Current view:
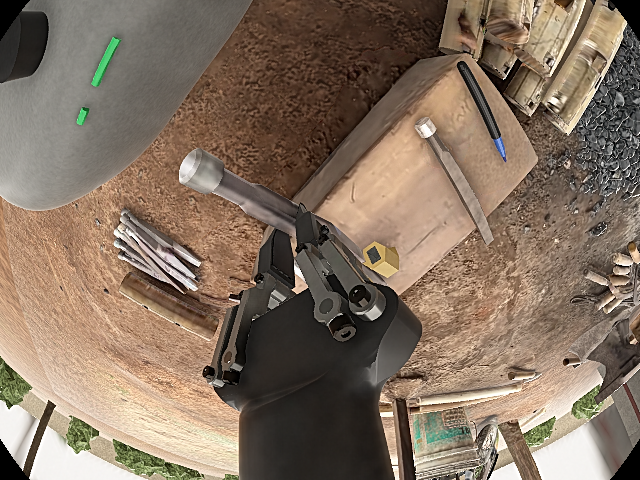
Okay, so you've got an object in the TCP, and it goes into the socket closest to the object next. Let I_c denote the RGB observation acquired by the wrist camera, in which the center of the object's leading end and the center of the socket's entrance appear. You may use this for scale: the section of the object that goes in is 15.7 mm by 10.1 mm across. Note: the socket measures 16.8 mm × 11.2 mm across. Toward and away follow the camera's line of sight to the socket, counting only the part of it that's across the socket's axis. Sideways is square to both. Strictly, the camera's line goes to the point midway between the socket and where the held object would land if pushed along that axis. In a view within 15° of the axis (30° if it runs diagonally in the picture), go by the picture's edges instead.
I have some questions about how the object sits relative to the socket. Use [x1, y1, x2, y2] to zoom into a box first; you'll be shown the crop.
[320, 220, 420, 320]
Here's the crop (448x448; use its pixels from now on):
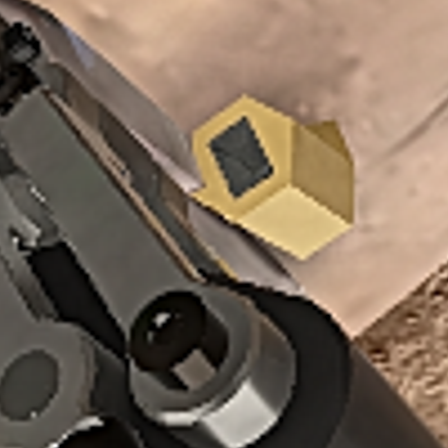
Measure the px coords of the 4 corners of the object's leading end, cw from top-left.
(169, 142), (188, 132), (207, 187), (187, 196)
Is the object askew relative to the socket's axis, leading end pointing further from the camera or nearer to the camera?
Further
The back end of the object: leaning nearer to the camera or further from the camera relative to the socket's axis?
Nearer
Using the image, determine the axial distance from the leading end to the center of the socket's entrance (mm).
19.4
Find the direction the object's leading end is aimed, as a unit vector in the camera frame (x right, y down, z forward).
[0.51, 0.26, 0.82]
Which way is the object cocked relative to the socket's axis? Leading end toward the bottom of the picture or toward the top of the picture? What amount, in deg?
1° up
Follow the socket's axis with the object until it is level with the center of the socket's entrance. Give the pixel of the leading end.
(225, 187)
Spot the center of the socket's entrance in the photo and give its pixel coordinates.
(240, 157)
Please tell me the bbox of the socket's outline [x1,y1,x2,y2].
[211, 120, 270, 195]
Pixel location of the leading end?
(188, 164)
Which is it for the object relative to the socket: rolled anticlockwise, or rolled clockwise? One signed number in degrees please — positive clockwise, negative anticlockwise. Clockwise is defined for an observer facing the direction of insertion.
9
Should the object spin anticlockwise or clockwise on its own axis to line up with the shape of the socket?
Anticlockwise
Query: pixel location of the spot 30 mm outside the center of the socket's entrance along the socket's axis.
(181, 119)
